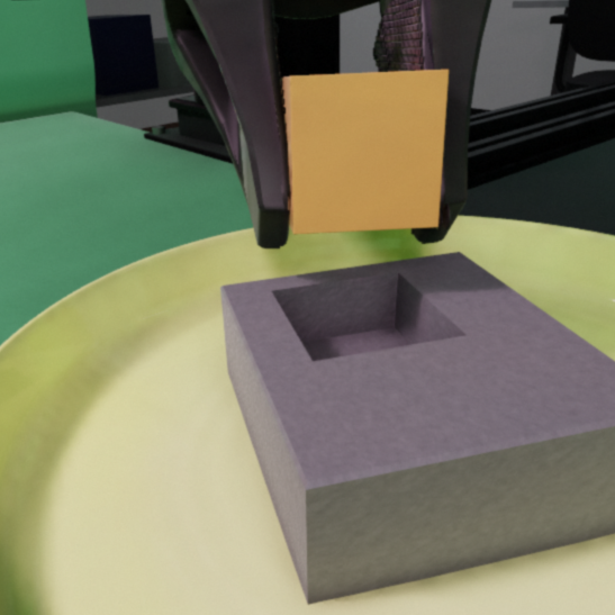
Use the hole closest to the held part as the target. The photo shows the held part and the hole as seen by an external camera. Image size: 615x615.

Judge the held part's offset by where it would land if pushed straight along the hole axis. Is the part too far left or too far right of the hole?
left
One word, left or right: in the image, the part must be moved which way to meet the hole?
right
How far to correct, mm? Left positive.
-2.4 mm
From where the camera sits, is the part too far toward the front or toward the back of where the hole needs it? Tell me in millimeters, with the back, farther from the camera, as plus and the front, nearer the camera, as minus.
+18.5 mm
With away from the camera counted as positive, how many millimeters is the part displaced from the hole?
18.5 mm
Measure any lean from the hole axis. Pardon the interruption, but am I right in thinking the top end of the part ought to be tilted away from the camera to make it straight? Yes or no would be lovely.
No
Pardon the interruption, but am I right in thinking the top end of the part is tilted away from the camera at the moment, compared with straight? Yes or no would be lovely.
Yes
